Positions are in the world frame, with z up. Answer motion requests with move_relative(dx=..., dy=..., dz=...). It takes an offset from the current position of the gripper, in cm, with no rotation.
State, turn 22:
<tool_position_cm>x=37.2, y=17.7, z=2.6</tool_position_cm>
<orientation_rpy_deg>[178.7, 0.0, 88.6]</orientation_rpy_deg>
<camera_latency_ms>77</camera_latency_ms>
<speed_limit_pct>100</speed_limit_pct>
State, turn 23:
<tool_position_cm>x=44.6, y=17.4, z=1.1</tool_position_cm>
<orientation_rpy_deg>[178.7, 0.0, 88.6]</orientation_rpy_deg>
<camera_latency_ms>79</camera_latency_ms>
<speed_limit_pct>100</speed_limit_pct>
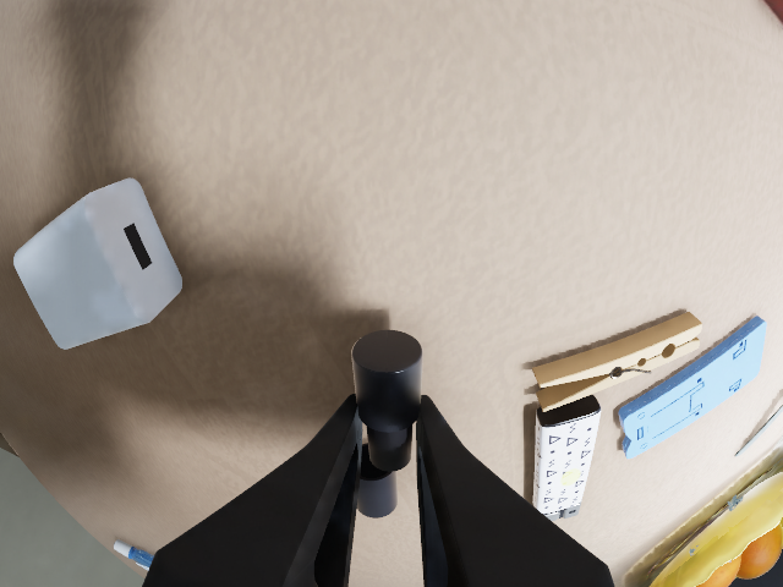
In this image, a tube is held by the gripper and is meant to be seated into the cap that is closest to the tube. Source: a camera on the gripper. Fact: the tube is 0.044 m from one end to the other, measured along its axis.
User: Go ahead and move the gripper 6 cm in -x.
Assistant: move_relative(dx=-6.0, dy=0.0, dz=0.0)
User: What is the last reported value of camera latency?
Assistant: 79 ms
